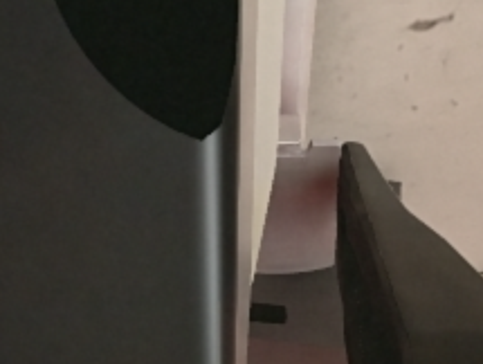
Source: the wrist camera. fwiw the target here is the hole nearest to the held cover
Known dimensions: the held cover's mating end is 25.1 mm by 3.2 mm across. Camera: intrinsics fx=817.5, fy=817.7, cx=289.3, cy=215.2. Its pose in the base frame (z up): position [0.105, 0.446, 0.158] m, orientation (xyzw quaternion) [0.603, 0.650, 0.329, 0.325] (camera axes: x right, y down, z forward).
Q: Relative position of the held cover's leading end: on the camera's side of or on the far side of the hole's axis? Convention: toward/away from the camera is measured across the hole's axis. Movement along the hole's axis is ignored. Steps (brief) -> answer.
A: Leading end at [286, 269], hole at [235, 310]
Gap along the axis ≈ 7.2 mm
Pushed straight in, it lands at [285, 282]
Its miss has a component of 30.7 px away from the camera
Scale that way ≈ 3.22 px/mm
Offset = 30.7 / 3.22 = 9.5 mm
Final answer: far side
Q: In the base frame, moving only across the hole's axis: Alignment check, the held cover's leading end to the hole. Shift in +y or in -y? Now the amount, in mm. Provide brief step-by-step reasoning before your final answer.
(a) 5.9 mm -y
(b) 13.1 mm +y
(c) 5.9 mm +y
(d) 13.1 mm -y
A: Move right ≈ -13.0 mm, along [0.00, 1.00, 0.01]
Move away from the camera ≈ -9.5 mm, along [0.00, 0.01, -1.00]
y: -13.0 × 1.0 + -9.5 × 0.01 = -13.1 mm
Final answer: d
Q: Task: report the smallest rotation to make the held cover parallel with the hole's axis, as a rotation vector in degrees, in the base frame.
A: [0, -7, -5]
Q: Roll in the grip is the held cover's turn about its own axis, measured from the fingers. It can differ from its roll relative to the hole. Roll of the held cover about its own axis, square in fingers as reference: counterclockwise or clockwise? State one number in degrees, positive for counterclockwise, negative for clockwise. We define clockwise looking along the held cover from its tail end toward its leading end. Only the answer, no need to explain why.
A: 1
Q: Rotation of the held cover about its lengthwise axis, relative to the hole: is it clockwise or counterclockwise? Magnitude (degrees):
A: counterclockwise, 8 degrees
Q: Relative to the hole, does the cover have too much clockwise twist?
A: No.
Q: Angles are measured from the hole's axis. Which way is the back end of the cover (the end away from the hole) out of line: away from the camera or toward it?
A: Toward it
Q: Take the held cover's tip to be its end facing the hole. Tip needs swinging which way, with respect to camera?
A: Toward the camera.
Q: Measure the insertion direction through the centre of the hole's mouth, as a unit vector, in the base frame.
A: [1.00, 0.00, 0.00]
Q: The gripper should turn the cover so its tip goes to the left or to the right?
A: So the tip goes to the left.
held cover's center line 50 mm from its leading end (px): [281, 172]
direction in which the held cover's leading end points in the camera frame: [0.02, 0.47, 0.88]
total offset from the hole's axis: 16.1 mm
